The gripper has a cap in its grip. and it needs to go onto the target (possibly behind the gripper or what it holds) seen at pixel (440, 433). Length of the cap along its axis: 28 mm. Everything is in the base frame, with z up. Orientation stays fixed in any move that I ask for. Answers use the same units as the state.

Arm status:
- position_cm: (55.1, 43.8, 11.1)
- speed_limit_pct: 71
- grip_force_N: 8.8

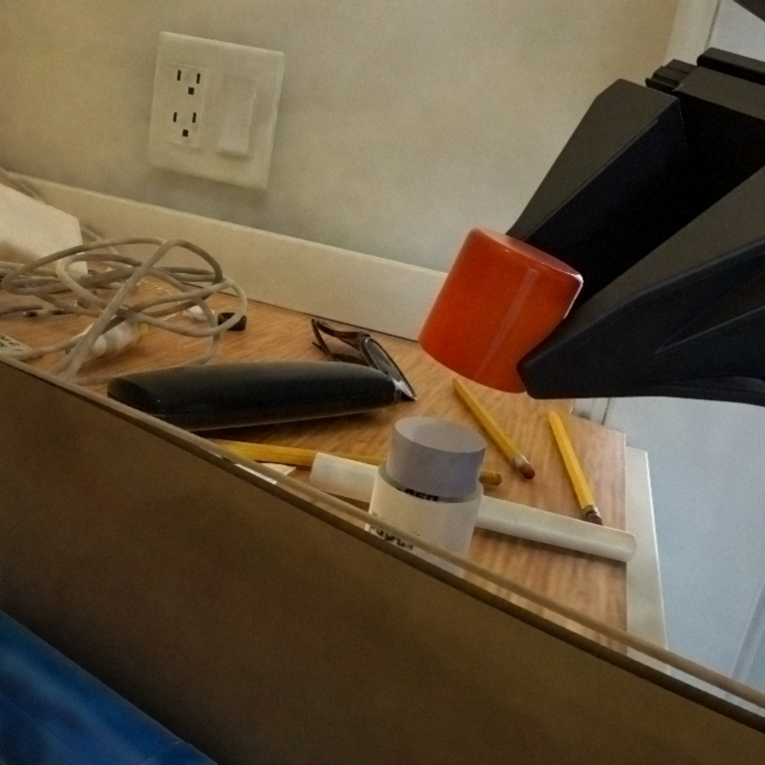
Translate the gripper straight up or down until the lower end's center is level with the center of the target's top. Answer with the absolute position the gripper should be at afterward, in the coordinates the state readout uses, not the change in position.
(55.1, 43.8, 9.2)

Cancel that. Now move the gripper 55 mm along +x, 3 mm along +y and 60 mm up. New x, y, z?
(60.6, 44.1, 17.1)
